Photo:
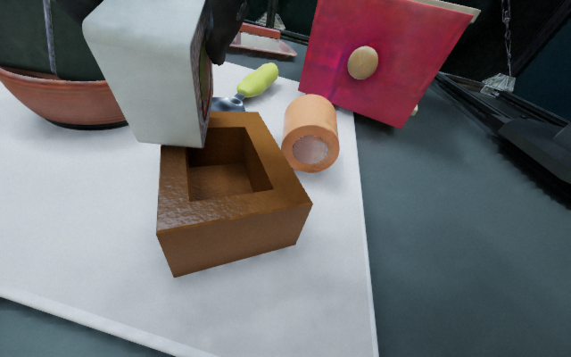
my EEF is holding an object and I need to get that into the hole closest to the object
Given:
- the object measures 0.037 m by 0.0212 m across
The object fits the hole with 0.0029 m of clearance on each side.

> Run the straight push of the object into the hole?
Not yet. Tilt the object's back end 15 degrees farther from the camera, pivoting on its leading end. Twist it 14 degrees counterclockwise, as seen from its back end. Move the object 14.2 mm right and 21.0 mm closer to the camera. Then push it straight in.
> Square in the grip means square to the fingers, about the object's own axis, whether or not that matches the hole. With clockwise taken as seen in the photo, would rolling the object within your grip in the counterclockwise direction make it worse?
No
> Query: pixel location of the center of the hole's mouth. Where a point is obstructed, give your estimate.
[223, 155]
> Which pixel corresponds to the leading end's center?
[182, 114]
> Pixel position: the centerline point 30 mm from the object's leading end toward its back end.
[164, 34]
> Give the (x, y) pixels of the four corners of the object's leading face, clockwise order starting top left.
[164, 84], [213, 92], [203, 151], [139, 145]
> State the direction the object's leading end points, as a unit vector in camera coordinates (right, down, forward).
[-0.24, 0.53, 0.81]
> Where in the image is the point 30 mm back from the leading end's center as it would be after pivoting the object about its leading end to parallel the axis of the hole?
[168, 26]
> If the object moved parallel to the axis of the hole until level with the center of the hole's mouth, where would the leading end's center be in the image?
[184, 127]
